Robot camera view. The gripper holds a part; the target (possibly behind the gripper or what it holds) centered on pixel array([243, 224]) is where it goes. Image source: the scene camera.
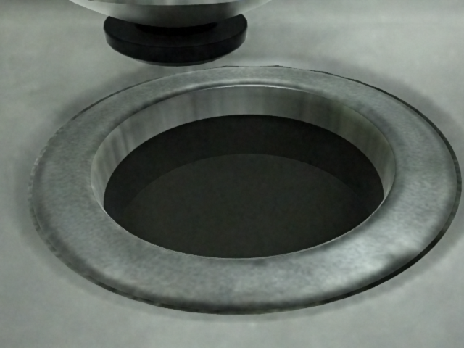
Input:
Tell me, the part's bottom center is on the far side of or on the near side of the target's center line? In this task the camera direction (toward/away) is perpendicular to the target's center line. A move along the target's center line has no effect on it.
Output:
Far side
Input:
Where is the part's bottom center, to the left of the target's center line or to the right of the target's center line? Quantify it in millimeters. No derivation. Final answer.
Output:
Left, 16.2 mm
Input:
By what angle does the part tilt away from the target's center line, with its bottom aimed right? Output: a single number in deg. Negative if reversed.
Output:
-3.5
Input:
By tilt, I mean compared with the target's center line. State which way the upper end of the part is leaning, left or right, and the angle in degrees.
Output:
Right, 3.5 degrees
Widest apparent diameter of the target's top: 260 px
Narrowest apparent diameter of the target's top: 179 px
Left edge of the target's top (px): (115, 235)
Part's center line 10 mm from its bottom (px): (175, 9)
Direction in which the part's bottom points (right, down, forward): [-0.02, 0.80, 0.60]
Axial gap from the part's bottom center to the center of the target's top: 53.4 mm
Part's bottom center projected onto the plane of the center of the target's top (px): (193, 184)
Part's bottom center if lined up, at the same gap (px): (238, 72)
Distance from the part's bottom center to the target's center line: 29.2 mm
